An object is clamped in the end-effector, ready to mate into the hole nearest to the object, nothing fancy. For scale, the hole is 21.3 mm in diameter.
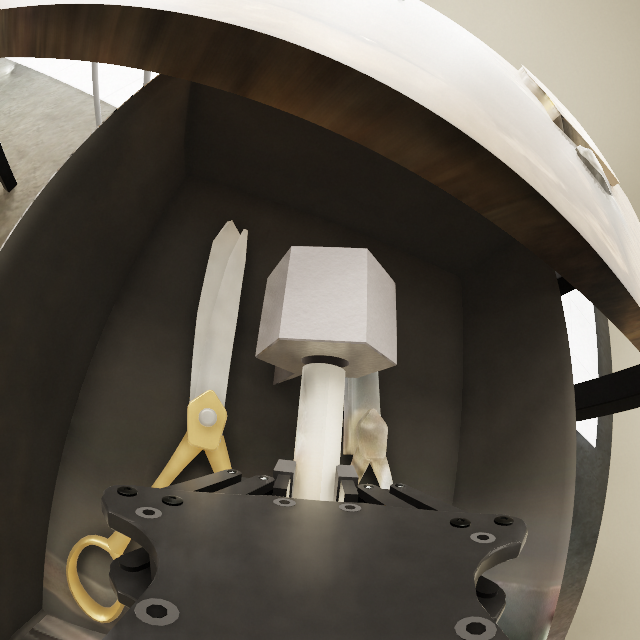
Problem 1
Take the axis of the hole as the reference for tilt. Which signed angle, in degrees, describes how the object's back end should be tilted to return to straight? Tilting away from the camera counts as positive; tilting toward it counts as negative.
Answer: +3°
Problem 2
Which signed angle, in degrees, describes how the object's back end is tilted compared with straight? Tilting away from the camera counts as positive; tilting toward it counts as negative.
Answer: -3°
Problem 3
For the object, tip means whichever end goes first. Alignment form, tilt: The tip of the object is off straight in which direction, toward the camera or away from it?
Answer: The tip is off straight by 3° away from the camera.
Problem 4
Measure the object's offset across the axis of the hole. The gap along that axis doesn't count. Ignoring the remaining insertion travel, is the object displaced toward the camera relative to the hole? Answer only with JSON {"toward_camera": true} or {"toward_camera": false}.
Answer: {"toward_camera": true}
